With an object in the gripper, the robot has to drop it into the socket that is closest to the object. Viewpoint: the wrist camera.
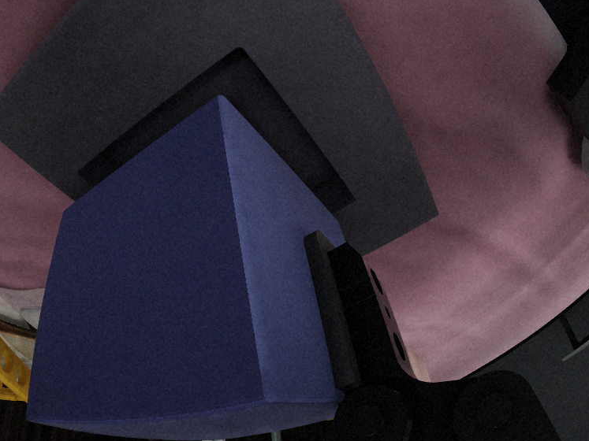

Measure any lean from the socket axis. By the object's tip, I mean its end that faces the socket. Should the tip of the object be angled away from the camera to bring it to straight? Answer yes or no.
yes
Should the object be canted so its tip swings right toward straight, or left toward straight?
Right
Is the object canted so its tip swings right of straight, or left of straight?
Left
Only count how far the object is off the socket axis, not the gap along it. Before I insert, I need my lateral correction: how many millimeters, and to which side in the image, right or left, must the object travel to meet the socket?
5.1 mm, right
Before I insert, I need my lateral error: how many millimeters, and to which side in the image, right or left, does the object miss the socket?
5.1 mm, left
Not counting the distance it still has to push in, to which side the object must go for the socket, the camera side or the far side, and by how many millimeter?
To the camera side, 7.9 mm.
